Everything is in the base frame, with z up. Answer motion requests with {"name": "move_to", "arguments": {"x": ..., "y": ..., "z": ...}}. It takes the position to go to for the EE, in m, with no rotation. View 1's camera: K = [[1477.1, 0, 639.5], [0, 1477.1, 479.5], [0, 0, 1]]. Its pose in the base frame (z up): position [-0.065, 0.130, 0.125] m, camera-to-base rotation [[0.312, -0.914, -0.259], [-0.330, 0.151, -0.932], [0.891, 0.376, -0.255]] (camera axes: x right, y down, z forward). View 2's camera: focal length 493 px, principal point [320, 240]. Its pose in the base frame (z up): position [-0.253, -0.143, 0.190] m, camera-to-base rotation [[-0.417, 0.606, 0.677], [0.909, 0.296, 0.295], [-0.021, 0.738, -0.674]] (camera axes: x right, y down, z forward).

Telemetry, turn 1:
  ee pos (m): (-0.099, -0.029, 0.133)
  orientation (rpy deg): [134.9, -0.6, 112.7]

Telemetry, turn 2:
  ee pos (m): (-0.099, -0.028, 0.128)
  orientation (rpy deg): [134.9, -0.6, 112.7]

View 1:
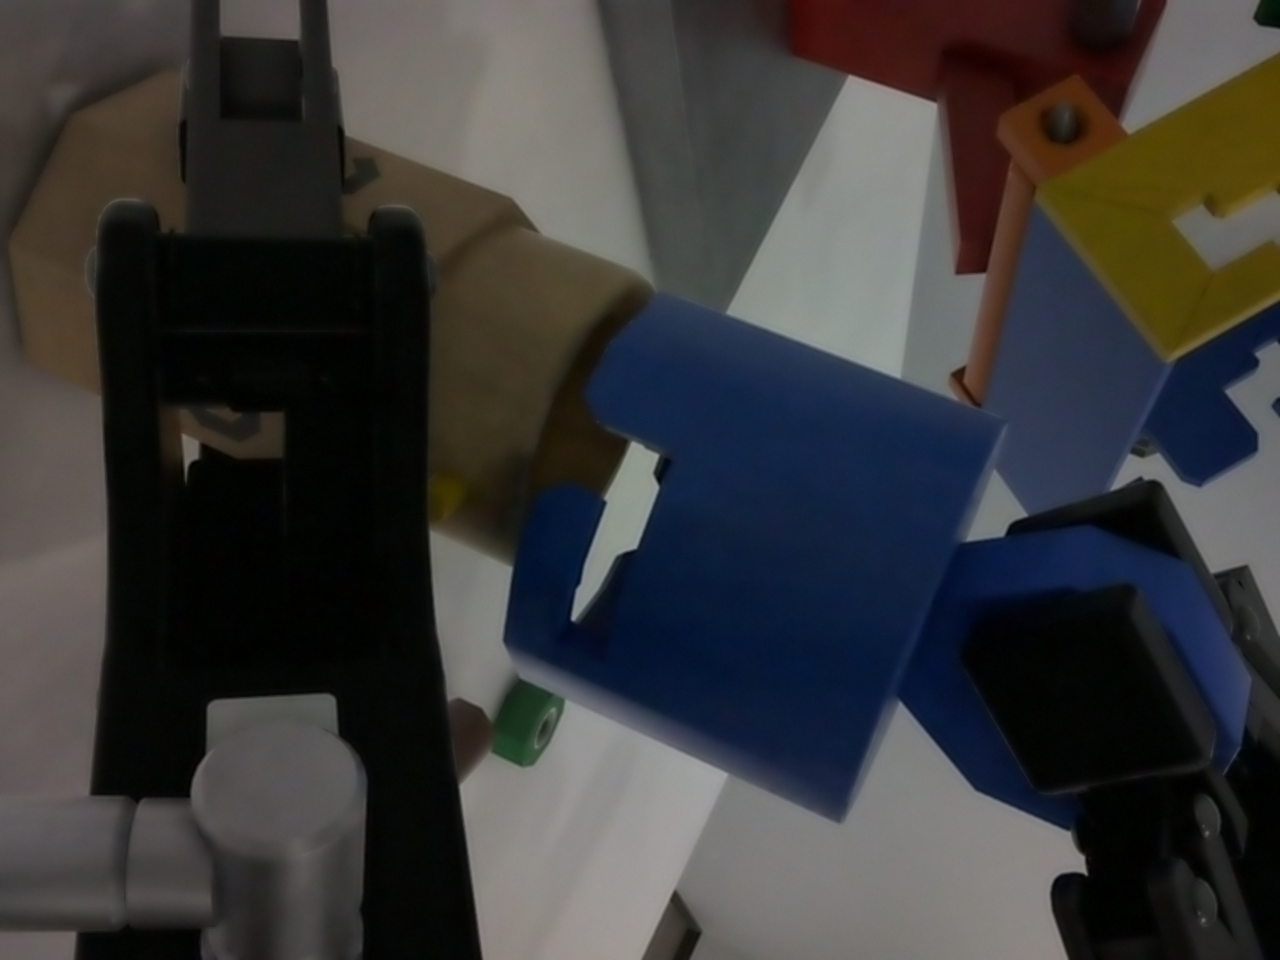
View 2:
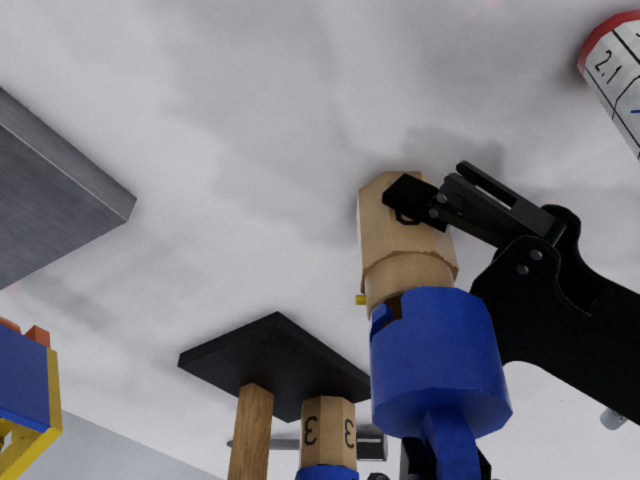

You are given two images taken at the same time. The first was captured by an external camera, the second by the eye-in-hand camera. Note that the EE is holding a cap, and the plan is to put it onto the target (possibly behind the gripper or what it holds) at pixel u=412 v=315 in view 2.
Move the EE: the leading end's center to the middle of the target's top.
{"name": "move_to", "arguments": {"x": -0.094, "y": -0.032, "z": 0.123}}
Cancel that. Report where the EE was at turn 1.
(-0.099, -0.029, 0.133)
